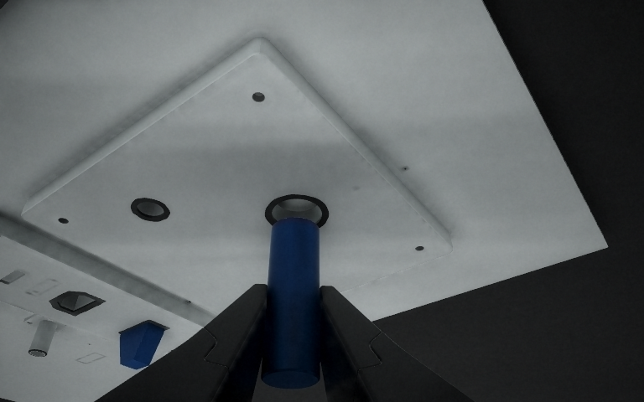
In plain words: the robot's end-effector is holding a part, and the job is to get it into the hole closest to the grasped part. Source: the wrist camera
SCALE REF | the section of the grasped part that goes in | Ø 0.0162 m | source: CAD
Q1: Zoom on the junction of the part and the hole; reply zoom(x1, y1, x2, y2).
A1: zoom(130, 142, 390, 402)
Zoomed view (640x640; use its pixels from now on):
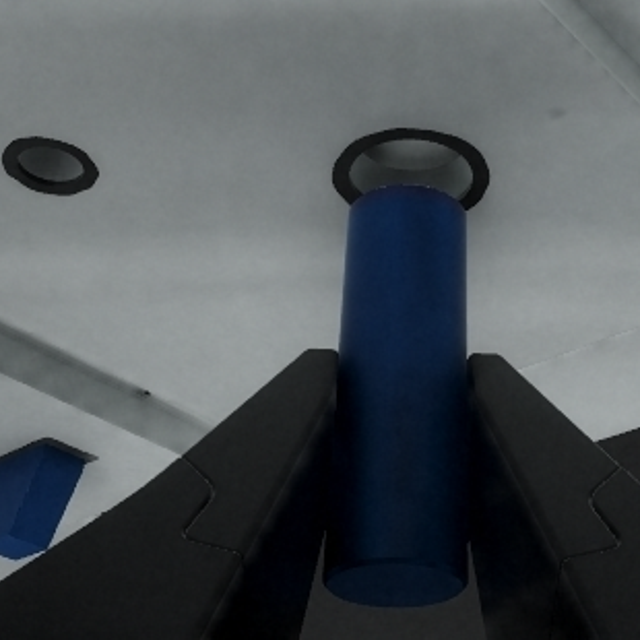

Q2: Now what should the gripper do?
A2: It's lined up and straight, so push it straight in.
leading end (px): (407, 216)
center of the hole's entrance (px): (411, 177)
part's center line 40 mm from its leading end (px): (398, 502)
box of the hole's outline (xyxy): [349, 139, 472, 213]
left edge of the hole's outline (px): (348, 176)
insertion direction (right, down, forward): [-0.01, -0.78, 0.62]
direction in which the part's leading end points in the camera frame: [-0.01, -0.79, 0.61]
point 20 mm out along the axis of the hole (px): (407, 301)
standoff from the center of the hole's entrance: 6 mm
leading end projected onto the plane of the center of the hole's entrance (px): (408, 178)
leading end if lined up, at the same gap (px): (410, 215)
